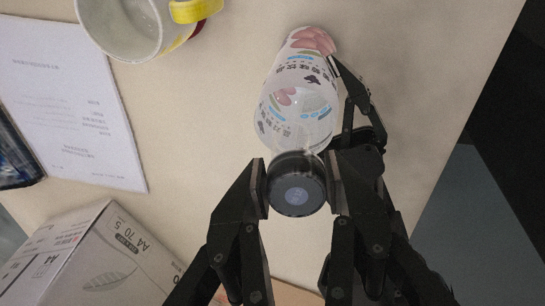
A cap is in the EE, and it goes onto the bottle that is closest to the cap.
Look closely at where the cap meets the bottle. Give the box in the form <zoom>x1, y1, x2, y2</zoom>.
<zoom>210, 60, 400, 250</zoom>
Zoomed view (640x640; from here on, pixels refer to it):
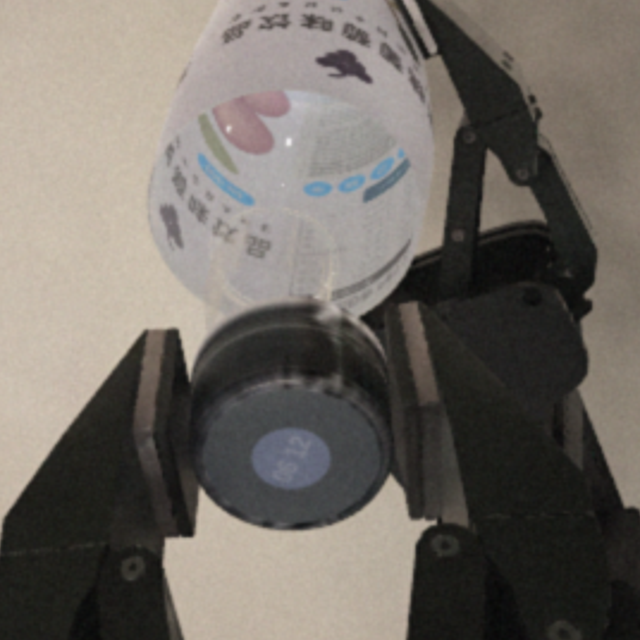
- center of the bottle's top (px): (264,316)
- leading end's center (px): (289,378)
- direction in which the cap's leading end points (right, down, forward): [0.05, -0.53, 0.85]
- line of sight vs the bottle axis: 40 degrees
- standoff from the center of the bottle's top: 35 mm
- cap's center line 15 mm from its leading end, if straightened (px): (279,445)
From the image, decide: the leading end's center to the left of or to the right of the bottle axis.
right
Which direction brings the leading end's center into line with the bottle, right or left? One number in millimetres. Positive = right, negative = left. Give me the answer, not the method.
-6
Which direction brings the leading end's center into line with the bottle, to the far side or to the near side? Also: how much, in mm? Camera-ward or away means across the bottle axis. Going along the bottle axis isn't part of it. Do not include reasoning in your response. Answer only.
17 mm to the far side
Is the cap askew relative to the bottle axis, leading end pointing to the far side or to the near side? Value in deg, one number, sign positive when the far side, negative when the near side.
8
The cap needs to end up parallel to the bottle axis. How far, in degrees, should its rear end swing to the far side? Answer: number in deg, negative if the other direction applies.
8
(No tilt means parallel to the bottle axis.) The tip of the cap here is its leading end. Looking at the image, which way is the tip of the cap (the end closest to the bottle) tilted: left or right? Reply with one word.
left
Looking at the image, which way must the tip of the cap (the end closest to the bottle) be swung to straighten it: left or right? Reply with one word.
right
